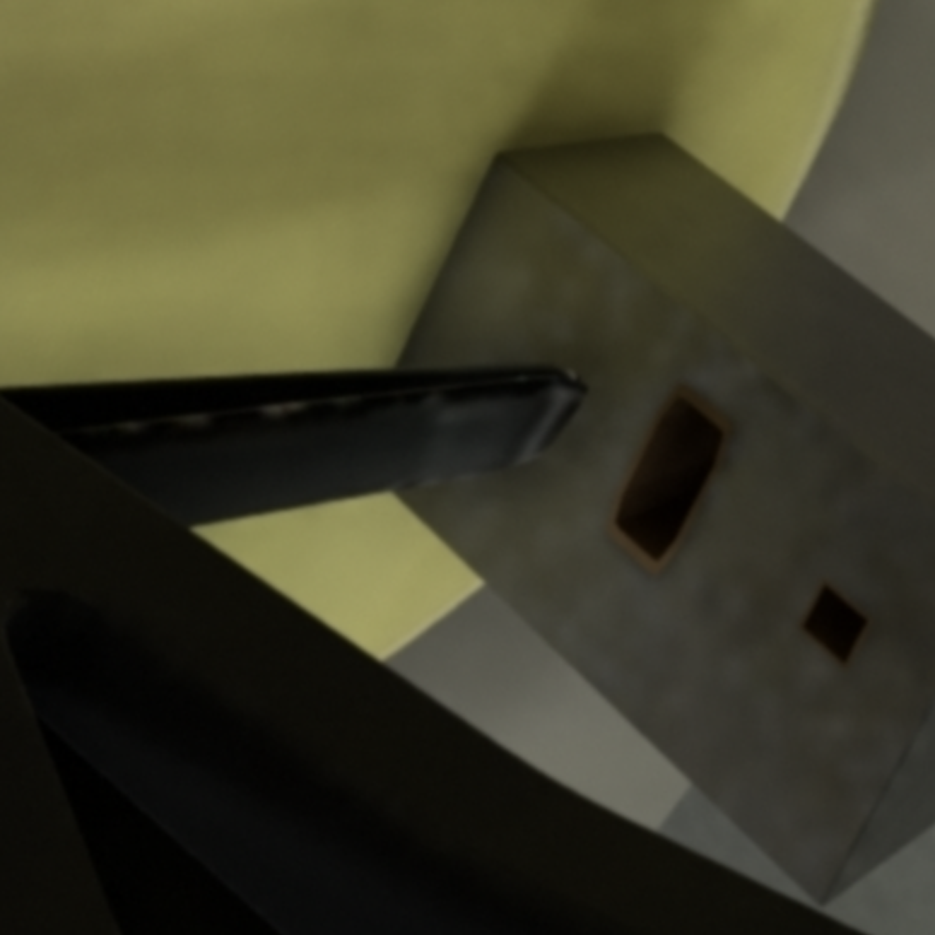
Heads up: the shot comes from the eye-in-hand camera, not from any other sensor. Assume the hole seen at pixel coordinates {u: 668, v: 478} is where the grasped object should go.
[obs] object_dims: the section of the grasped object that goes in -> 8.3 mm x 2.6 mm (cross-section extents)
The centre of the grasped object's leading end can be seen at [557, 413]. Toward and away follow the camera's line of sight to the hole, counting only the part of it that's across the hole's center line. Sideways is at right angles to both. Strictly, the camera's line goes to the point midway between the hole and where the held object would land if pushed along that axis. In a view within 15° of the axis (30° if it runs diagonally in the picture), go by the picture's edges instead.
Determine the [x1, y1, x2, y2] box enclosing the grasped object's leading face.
[523, 369, 592, 458]

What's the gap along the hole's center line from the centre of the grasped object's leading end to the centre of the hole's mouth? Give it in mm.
5 mm

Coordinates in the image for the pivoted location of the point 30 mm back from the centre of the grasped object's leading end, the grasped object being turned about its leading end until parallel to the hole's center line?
[248, 512]

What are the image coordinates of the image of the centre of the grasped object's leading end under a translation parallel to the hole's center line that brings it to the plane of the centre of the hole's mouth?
[602, 399]

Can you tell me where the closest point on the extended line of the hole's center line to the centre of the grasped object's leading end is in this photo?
[623, 495]

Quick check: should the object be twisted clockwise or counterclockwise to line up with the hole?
counterclockwise

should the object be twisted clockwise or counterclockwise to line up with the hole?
counterclockwise

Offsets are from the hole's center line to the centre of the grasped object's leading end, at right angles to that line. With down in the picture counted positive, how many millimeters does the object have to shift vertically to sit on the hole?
6 mm

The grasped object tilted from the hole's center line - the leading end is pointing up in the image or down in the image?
down

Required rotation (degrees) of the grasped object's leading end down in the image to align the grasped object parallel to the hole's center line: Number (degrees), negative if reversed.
-6

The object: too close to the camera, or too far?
Too far
